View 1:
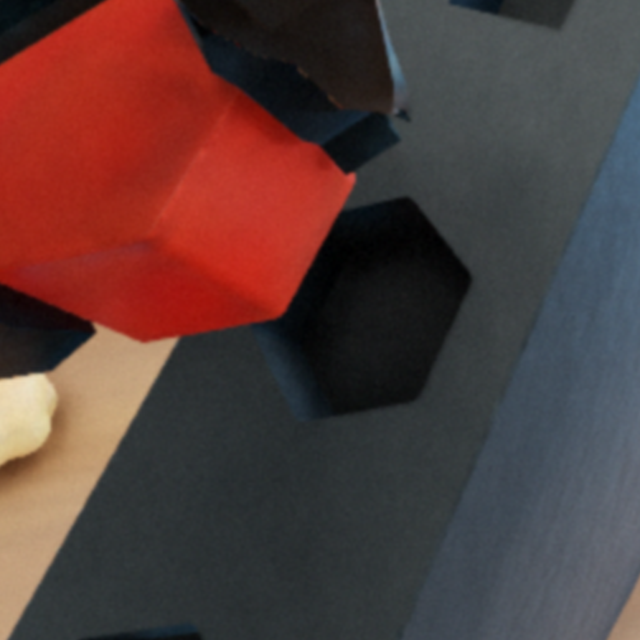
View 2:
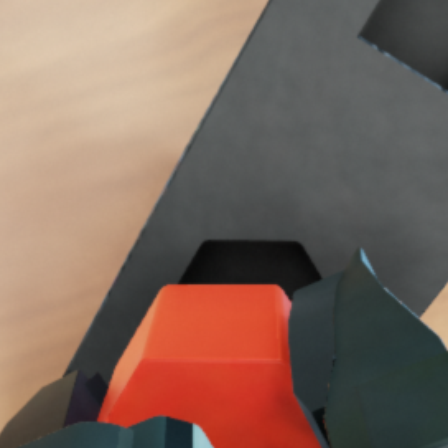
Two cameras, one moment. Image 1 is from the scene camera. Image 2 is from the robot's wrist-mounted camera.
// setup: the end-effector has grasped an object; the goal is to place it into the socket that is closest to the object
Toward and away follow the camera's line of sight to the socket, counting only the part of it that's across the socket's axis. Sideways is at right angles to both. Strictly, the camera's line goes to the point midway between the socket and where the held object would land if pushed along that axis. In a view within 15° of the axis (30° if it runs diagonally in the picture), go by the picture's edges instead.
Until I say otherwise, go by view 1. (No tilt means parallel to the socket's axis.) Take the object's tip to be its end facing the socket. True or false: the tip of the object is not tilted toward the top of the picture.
True
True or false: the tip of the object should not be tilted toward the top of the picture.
False
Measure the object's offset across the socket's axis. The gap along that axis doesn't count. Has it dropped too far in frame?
No
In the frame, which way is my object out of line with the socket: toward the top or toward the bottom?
top
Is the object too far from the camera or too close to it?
Too far from the camera, by 3.9 mm.
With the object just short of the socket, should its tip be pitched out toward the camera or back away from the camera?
Out toward the camera
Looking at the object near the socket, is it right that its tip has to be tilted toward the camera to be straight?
Yes
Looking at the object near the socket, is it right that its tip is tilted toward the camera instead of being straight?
No
